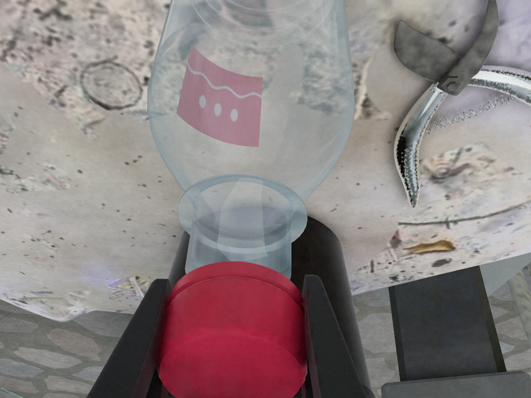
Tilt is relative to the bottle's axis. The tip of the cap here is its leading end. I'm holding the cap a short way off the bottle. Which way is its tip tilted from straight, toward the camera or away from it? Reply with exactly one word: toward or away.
away
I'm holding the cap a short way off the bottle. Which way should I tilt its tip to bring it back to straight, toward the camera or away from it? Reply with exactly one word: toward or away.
toward
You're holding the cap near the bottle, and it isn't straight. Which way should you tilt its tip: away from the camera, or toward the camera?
toward
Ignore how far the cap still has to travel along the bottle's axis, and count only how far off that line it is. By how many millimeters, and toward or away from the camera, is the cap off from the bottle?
4 mm away from the camera.
